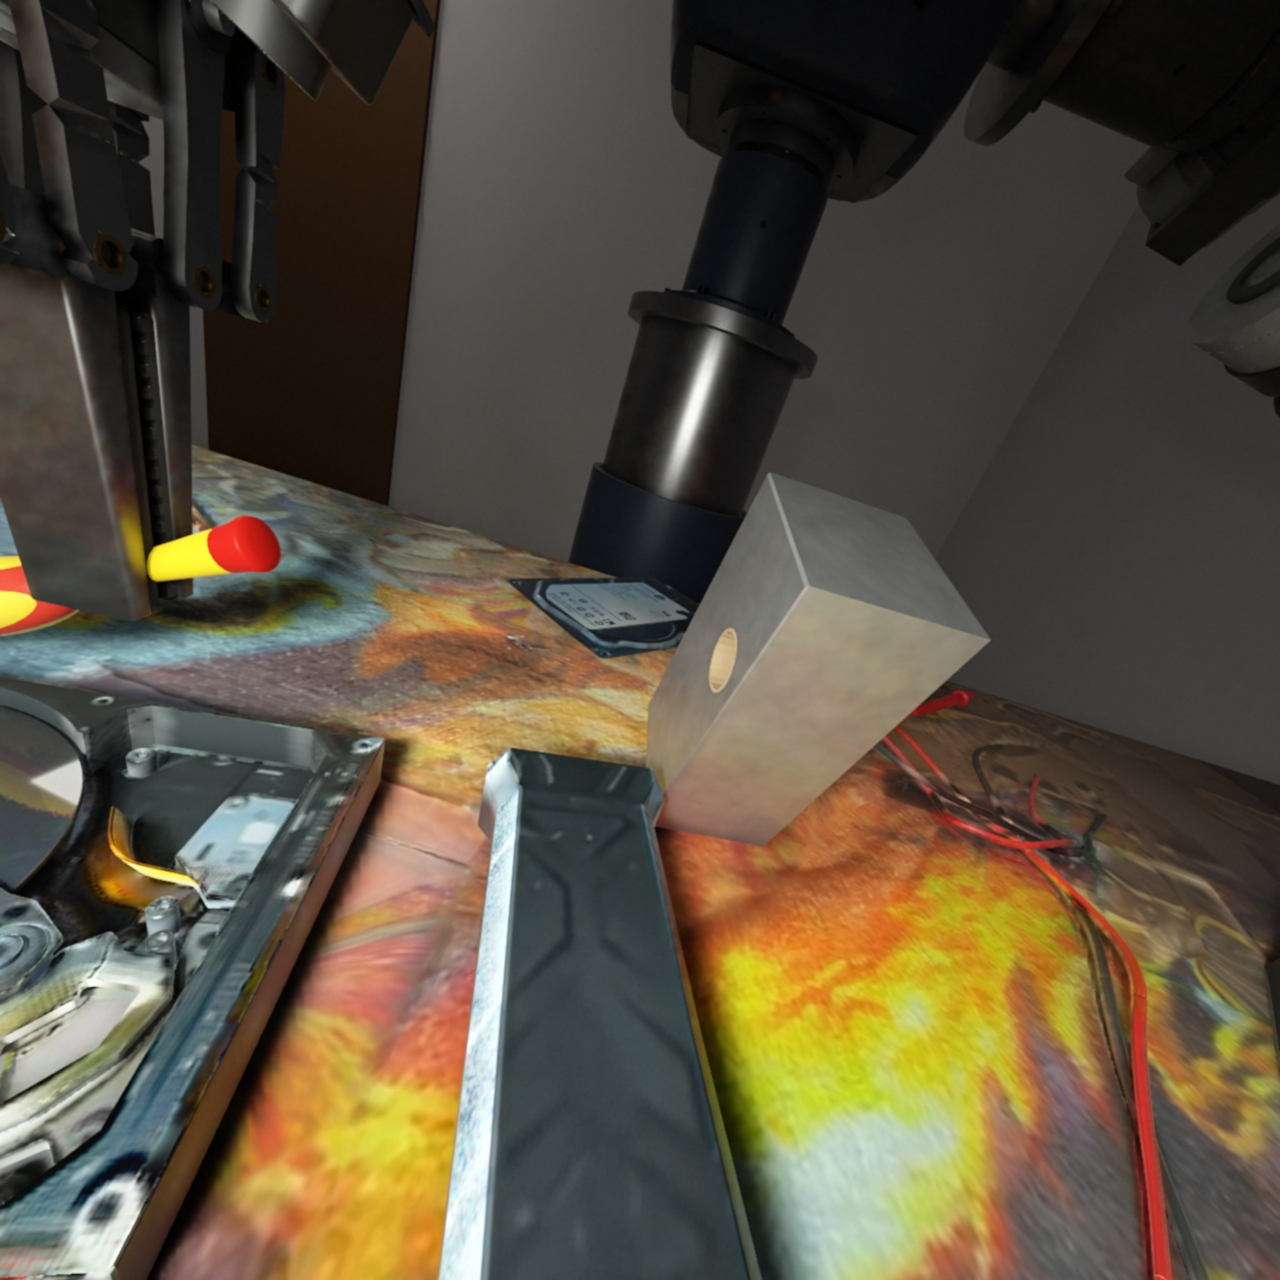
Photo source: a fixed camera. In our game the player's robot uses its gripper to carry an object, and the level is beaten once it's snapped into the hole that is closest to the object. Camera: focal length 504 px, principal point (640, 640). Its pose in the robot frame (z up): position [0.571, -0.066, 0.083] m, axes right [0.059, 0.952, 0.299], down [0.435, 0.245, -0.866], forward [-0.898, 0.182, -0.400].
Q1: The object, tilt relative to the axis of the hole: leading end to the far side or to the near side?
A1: near side

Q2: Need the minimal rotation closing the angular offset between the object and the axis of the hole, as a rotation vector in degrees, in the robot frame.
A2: [-28, 0, 0]

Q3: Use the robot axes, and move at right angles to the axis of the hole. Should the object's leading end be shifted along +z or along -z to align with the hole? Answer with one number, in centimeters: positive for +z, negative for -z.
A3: 0.00

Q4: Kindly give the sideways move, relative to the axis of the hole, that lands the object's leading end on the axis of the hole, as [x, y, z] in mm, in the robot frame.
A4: [-0.4, 0.0, 0.0]

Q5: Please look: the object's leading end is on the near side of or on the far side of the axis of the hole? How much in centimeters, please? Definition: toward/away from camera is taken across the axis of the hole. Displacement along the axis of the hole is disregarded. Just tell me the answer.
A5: near side, 0.04 cm

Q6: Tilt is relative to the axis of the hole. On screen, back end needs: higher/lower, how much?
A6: Higher, 25°

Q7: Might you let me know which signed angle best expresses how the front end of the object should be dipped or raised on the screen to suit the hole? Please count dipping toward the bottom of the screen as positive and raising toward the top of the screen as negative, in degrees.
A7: +25°

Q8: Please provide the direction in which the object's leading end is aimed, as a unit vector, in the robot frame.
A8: [0.01, 0.88, 0.47]
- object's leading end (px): (263, 542)
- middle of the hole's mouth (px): (722, 660)
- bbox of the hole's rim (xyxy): [710, 631, 735, 688]
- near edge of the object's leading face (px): (241, 539)
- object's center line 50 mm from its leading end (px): (62, 583)
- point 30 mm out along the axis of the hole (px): (618, 633)
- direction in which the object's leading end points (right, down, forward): [0.98, -0.19, -0.03]
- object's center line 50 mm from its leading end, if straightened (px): (11, 477)
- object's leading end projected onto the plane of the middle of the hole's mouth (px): (722, 660)
